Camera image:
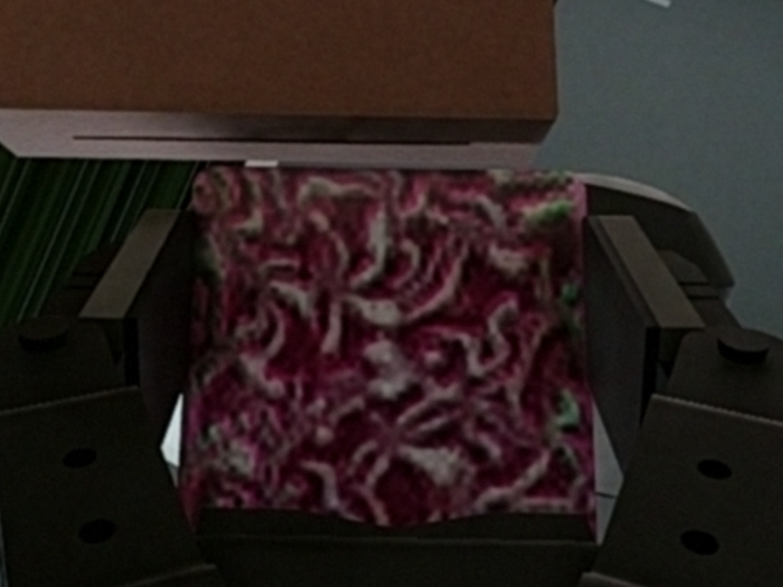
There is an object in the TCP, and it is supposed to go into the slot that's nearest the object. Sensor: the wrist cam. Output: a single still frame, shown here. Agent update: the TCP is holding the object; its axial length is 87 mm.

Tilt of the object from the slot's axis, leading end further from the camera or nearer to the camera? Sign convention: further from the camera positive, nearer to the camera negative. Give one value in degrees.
-7
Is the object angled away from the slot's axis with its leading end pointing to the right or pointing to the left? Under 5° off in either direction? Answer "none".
none
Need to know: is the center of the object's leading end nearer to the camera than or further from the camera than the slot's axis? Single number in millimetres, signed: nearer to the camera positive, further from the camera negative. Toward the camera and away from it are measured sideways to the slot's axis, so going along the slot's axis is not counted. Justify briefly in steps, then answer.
Leading end at (388, 168), slot at (270, 140)
Gap along the axis ≈ 3.4 mm
Pushed straight in, it lands at (389, 145)
Its miss has a component of 1.0 px further from the camera
Scale that way ≈ 1.81 px/mm
Offset = 1.0 / 1.81 = 0.6 mm
So: -0.6
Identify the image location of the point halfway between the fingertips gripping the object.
(388, 283)
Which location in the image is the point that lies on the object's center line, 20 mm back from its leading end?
(387, 309)
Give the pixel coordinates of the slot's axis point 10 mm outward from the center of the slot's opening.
(266, 208)
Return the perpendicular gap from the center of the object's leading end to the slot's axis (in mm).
17.4
